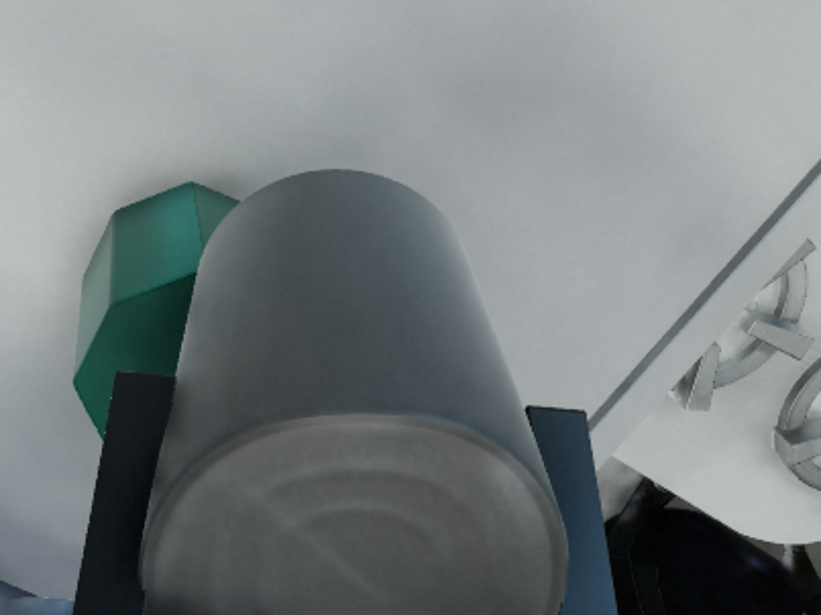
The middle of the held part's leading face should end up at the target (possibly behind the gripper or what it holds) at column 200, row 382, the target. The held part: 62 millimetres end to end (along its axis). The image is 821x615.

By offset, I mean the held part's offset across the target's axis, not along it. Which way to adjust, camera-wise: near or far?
Far.
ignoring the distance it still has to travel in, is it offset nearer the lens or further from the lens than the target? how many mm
nearer the lens, 11.8 mm
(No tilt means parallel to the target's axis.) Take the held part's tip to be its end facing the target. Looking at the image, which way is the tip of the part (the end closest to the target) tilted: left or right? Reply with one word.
right
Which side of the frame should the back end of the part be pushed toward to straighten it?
Right
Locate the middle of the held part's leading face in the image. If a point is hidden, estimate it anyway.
(333, 295)
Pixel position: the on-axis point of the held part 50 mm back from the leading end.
(347, 510)
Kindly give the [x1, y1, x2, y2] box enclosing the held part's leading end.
[196, 167, 472, 409]
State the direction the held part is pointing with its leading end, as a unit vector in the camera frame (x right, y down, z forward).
[0.00, -0.43, 0.90]
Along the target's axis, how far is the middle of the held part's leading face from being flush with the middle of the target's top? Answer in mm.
4.1 mm
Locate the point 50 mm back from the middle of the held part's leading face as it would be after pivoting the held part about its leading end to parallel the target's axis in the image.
(414, 495)
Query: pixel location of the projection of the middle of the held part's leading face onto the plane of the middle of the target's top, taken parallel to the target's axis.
(329, 283)
